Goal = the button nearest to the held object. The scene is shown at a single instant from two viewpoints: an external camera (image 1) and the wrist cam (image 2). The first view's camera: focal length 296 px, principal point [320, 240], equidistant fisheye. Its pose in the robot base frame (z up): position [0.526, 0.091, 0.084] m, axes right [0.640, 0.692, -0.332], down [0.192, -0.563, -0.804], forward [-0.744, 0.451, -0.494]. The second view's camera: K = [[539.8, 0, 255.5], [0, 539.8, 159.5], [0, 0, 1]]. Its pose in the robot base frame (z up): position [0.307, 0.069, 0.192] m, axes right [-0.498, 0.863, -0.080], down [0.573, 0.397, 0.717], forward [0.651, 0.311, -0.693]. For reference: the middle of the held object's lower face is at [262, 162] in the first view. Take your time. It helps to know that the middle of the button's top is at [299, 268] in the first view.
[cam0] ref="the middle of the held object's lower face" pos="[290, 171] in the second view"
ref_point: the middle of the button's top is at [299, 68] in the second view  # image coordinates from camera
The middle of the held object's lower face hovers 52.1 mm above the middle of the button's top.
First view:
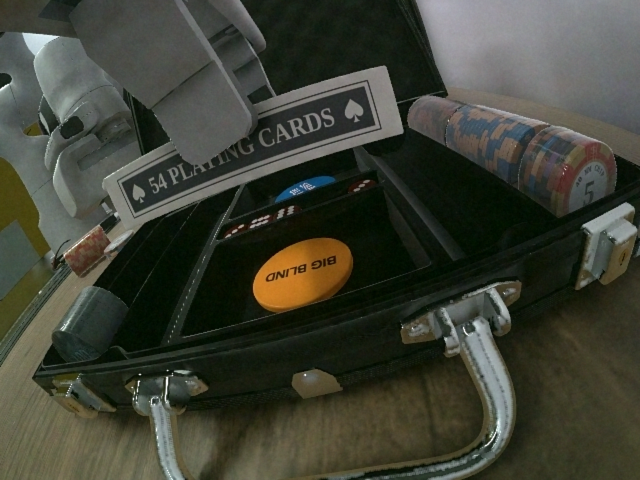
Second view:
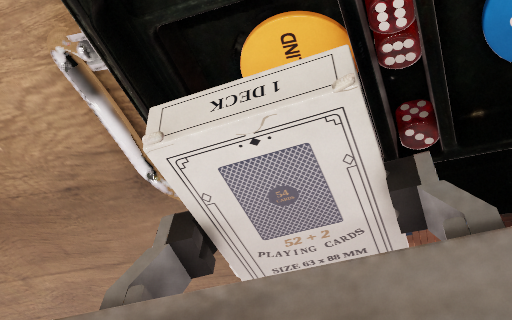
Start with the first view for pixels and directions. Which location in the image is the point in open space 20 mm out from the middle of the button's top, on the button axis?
[282, 232]

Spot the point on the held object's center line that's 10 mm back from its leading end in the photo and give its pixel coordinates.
[253, 137]

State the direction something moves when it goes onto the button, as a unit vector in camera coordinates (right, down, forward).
[0.33, 0.80, 0.49]

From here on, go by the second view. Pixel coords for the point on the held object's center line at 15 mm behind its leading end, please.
[293, 204]

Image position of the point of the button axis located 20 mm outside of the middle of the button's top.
[297, 99]

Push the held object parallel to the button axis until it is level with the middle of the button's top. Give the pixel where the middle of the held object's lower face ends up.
[295, 80]

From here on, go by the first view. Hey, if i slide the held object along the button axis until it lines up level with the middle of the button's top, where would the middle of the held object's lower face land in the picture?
[311, 269]

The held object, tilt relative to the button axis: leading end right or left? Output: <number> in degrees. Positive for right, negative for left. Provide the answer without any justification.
-3.4

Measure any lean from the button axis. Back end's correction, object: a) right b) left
b

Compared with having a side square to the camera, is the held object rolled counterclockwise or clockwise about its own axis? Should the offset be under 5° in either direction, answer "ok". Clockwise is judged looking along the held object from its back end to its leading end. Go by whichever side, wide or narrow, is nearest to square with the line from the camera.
Clockwise

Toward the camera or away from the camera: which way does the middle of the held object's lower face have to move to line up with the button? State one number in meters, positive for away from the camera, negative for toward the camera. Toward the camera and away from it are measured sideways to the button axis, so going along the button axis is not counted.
0.005

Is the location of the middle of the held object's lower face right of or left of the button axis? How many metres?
Right, 0.005 m

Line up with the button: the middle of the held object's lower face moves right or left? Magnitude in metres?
Left, 0.005 m

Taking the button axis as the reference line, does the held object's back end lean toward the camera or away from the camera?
Away

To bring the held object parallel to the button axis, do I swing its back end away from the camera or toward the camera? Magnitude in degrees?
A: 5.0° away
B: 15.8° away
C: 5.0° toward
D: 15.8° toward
C

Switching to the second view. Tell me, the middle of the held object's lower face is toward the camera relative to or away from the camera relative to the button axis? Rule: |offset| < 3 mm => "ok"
Away
